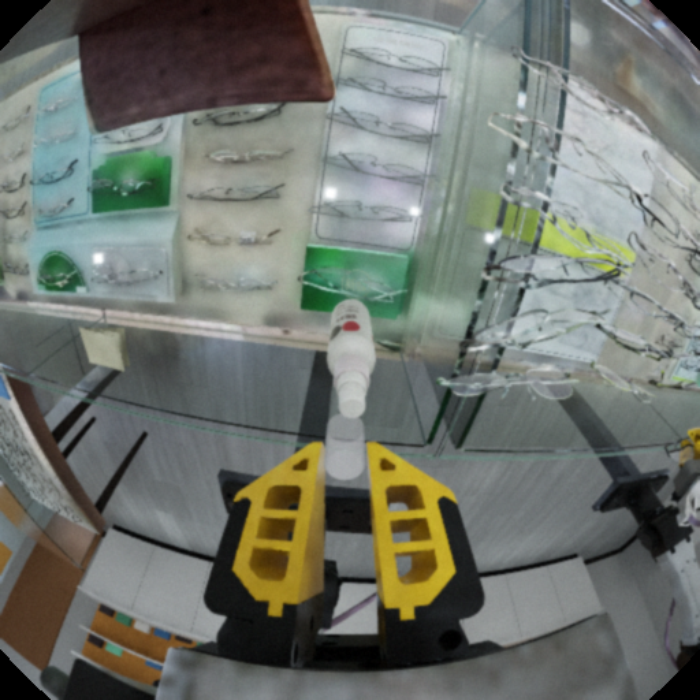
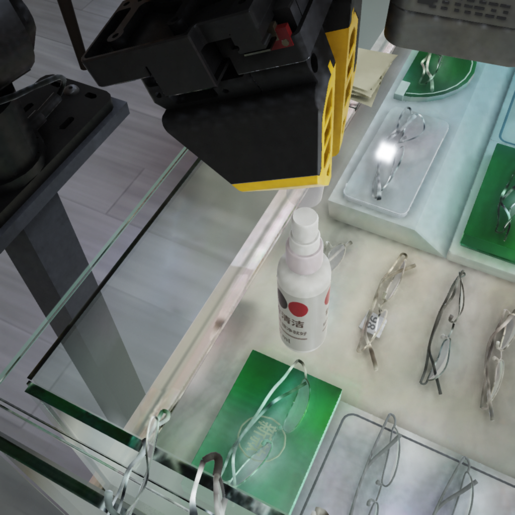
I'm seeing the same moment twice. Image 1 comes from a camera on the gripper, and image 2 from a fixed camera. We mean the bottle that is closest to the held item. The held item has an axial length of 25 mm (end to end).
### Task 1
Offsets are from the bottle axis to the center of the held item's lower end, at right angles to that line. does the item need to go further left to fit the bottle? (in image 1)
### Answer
no
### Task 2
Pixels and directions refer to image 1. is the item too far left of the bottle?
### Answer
yes
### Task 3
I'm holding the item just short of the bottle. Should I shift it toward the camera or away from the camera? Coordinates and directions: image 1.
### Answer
I should shift it toward the camera.
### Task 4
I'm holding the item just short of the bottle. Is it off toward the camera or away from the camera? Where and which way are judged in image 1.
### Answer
It's off away from the camera.
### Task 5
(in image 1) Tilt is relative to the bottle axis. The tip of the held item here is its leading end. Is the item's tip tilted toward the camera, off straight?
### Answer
No.
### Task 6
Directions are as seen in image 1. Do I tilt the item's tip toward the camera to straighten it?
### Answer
Yes.
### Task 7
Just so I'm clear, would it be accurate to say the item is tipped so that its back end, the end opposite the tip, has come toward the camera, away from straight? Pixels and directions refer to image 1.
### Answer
Yes
